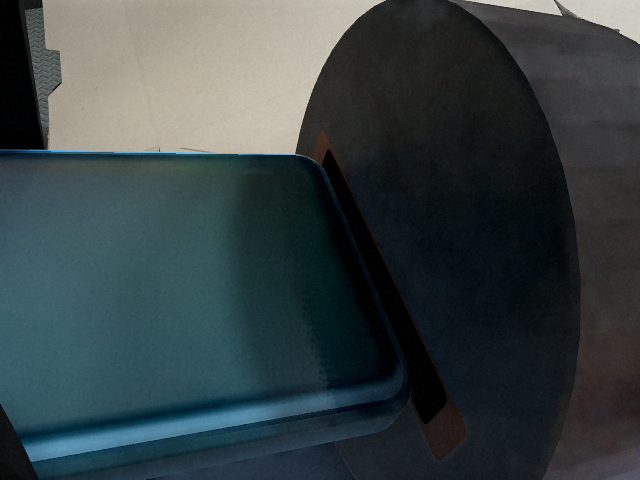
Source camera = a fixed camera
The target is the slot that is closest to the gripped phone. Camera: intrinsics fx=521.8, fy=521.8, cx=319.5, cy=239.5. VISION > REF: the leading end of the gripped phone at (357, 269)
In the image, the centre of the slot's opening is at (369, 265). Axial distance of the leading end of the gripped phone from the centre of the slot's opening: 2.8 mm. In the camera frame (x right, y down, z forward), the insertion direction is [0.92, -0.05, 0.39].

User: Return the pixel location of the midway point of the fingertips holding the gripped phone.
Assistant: (12, 299)

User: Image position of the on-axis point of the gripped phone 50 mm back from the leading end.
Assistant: (167, 283)

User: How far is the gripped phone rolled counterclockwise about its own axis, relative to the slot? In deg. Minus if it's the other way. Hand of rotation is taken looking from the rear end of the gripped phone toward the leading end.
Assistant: 0

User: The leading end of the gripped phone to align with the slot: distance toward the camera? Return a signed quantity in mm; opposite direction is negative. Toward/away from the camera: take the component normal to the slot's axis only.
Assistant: 1

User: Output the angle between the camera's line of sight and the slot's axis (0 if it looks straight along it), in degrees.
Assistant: 62°

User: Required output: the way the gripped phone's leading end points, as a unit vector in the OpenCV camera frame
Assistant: [0.93, -0.04, 0.37]

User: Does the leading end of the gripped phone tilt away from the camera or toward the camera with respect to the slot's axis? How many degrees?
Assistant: Toward, 1°

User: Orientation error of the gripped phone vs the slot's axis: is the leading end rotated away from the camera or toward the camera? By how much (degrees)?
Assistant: Toward, 1°

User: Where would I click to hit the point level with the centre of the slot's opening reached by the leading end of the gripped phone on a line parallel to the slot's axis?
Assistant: (366, 269)

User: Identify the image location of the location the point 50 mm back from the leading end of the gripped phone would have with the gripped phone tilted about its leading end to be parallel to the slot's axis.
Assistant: (167, 284)
